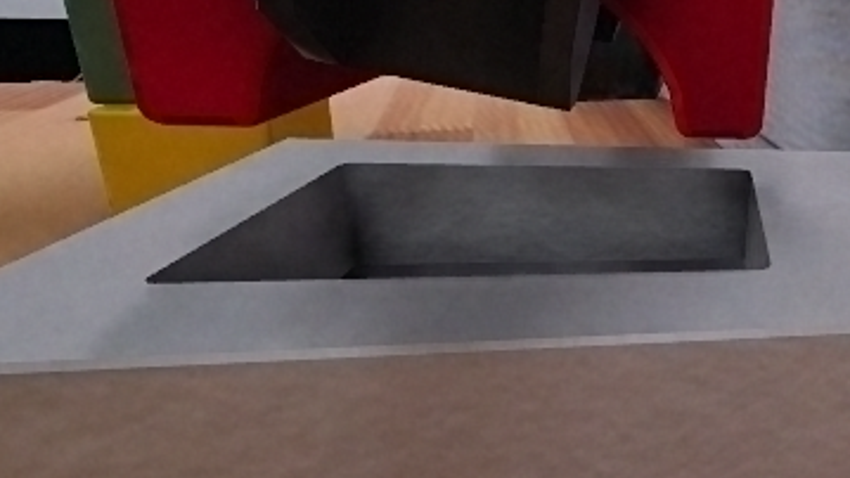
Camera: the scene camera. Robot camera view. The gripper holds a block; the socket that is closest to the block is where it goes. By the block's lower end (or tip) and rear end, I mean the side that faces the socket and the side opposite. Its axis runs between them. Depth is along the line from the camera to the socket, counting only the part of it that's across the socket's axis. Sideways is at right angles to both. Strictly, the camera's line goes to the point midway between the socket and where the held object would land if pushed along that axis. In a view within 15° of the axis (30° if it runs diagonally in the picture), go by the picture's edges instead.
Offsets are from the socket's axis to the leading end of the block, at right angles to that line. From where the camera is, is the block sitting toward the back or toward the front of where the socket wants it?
back
